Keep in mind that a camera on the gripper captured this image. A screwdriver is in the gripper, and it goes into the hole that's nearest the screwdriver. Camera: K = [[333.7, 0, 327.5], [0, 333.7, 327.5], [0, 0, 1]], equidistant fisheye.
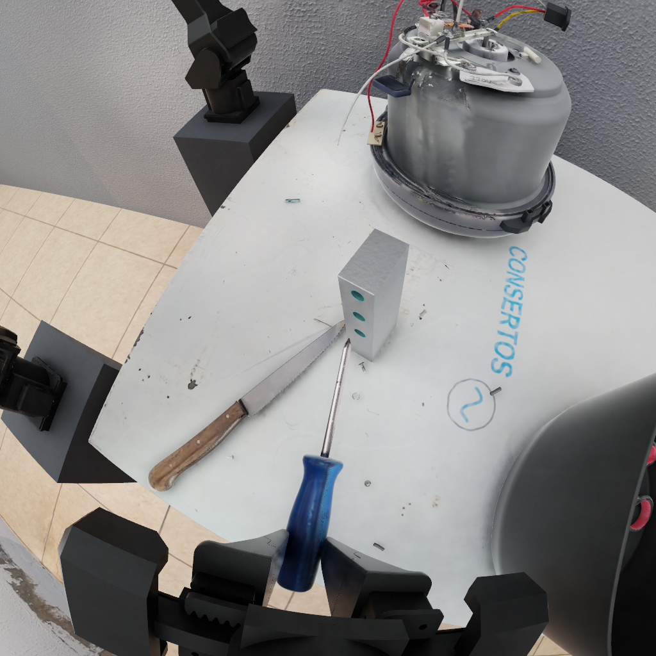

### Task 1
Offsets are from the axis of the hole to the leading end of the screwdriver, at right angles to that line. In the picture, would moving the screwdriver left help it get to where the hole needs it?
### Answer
Yes

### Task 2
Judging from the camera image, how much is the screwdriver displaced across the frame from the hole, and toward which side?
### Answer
2.8 mm toward the right

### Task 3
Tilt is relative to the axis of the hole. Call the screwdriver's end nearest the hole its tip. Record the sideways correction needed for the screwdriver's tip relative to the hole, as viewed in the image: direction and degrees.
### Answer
Right, 23°
